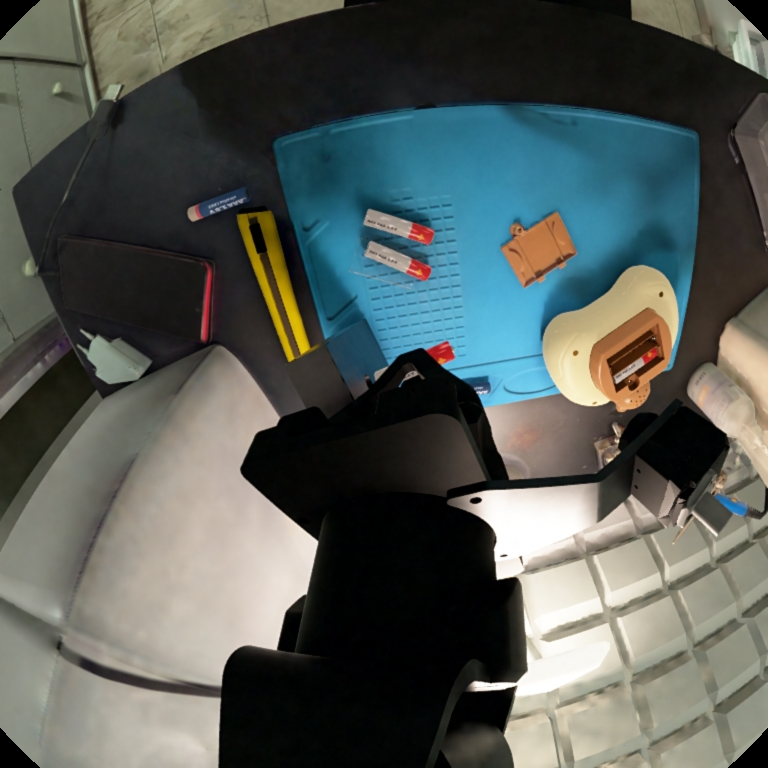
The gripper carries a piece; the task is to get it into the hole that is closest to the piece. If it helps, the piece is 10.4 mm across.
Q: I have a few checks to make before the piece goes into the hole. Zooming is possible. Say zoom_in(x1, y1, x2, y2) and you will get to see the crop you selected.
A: zoom_in(320, 340, 420, 440)
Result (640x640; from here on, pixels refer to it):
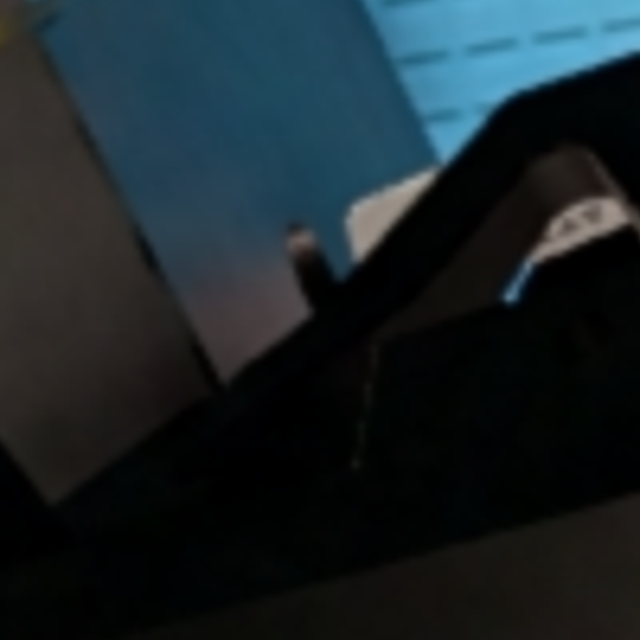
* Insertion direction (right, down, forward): [-0.89, 0.39, 0.23]
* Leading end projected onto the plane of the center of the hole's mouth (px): (340, 278)
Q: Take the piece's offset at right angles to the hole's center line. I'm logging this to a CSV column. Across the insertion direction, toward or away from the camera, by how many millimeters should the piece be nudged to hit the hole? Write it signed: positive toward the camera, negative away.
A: 6.9
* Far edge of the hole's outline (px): (337, 279)
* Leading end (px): (372, 264)
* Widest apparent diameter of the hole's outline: 143 px
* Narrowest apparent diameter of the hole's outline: 38 px
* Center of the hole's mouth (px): (320, 287)
